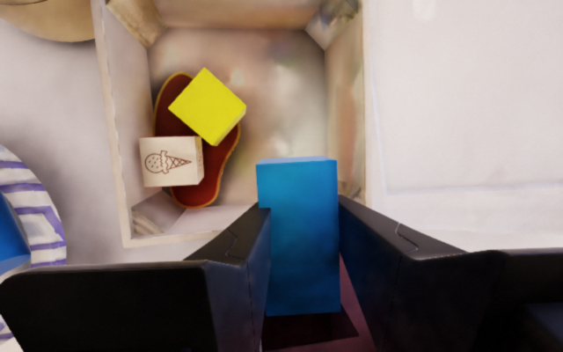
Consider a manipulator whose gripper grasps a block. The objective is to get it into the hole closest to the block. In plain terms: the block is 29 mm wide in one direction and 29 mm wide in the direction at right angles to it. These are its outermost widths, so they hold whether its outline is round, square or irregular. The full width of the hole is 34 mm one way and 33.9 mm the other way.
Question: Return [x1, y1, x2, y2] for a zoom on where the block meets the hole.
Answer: [160, 82, 430, 352]
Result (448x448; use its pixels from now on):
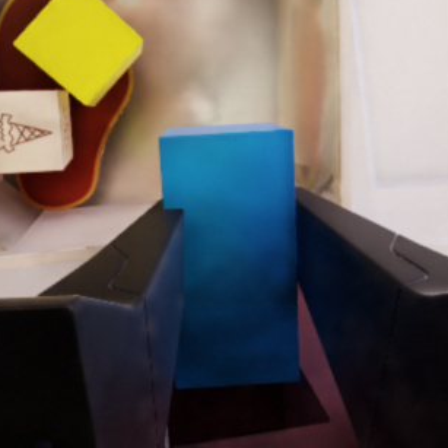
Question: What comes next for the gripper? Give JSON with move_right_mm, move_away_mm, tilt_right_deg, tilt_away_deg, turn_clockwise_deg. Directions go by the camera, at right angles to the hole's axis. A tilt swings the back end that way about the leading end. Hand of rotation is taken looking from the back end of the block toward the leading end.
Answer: {"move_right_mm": -0.1, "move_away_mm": -11.4, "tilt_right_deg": -1, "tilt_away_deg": 0, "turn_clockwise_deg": -6}
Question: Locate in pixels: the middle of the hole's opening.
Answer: (233, 379)
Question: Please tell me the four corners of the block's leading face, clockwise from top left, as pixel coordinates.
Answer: (179, 323), (275, 317), (300, 382), (175, 390)
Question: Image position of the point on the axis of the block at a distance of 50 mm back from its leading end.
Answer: (223, 163)
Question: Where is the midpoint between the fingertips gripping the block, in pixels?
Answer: (229, 208)
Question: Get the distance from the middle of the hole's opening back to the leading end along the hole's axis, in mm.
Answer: 0.6 mm
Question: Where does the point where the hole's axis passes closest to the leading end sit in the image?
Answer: (233, 377)
